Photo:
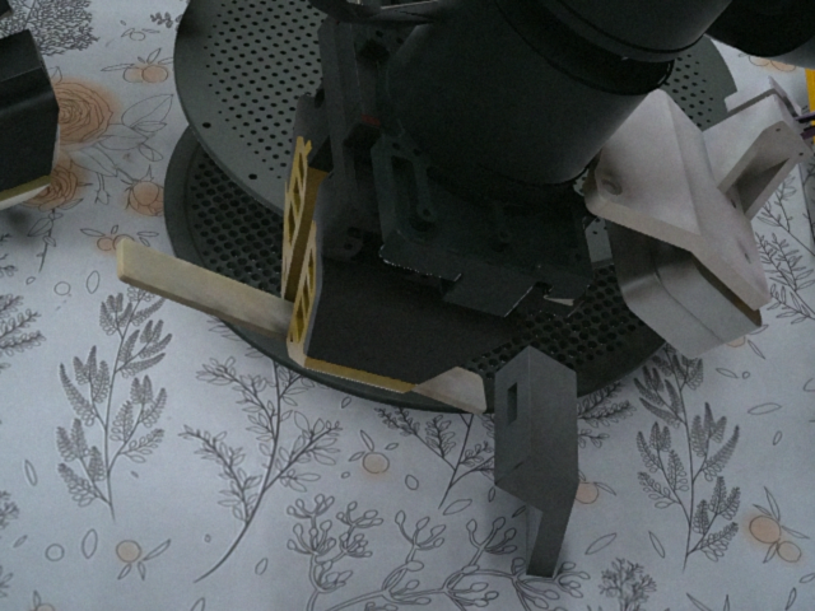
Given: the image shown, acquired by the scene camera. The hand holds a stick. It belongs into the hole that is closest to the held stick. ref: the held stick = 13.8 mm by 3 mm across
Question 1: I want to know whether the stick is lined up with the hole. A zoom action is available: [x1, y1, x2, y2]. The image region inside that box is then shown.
[400, 320, 540, 460]
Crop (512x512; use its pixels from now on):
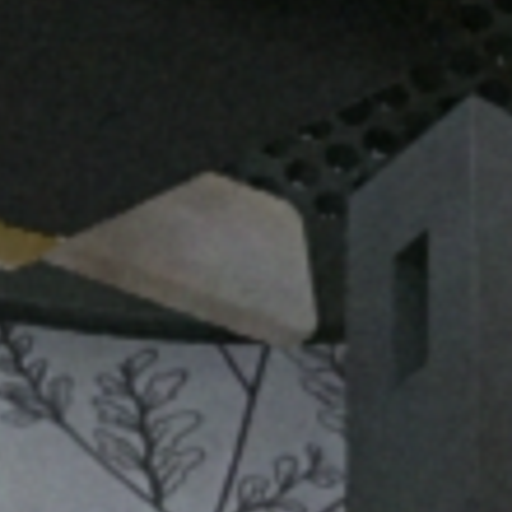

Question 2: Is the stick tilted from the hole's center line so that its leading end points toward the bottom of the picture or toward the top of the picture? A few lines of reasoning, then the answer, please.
Leading end at (300, 280)
10 mm back along its center line: (209, 245)
If it were straight, that would be at (207, 228)
The difference has a component of 14.7 px toward the bottom of the picture
At about 11.96 px/mm, that's 14.7 / 11.96 = 1.2 mm
Its rear end leans asin(1.2 / 10) = 7° that way, so its leading end points toward the top of the picture
Answer: Up

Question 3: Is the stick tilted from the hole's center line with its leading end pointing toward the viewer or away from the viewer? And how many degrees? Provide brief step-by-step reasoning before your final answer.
If it were straight, the stick would be seen about 63° from end-on
It's seen about 55° from end-on
Its rear end leans 63 - 55 = 8° toward the viewer, so its leading end points away from the viewer
Answer: Away, 8°

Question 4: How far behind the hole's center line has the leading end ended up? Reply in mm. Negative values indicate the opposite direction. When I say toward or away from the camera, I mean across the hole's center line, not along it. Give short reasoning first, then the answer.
Leading end at (300, 280), hole at (411, 308)
Gap along the axis ≈ 9.9 mm
Pushed straight in, it lands at (391, 332)
Its miss has a component of 5.6 px away from the viewer
Scale that way ≈ 5.48 px/mm
Offset = 5.6 / 5.48 = 1.0 mm
Answer: 1.0
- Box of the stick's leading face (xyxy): [279, 205, 321, 356]
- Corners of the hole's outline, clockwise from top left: (393, 256), (429, 225), (429, 361), (392, 391)
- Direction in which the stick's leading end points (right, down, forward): [0.78, 0.31, 0.54]
